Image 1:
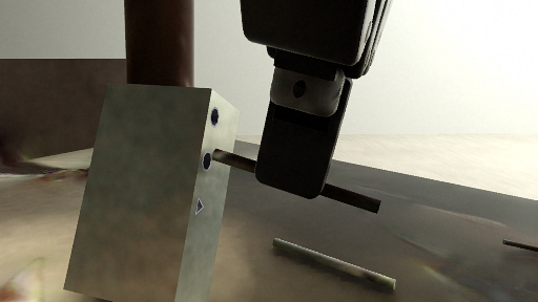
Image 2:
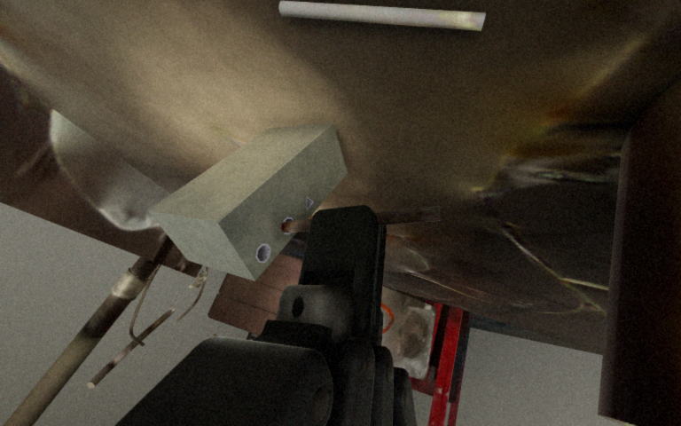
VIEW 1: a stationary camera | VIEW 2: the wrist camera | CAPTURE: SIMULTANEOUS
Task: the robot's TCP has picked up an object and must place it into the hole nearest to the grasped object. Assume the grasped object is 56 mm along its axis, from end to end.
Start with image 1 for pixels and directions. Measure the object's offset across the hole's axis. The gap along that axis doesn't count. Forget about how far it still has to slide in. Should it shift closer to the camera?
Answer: Yes
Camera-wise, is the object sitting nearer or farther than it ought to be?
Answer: farther
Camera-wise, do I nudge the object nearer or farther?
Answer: nearer
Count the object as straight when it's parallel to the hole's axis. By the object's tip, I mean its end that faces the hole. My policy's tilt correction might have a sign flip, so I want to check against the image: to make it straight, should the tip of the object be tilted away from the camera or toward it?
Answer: The tip should be tilted away from the camera.
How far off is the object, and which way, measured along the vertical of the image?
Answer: 2.5 mm toward the top
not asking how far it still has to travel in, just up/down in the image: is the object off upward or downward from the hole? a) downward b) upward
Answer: b
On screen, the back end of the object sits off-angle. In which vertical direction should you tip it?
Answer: Up
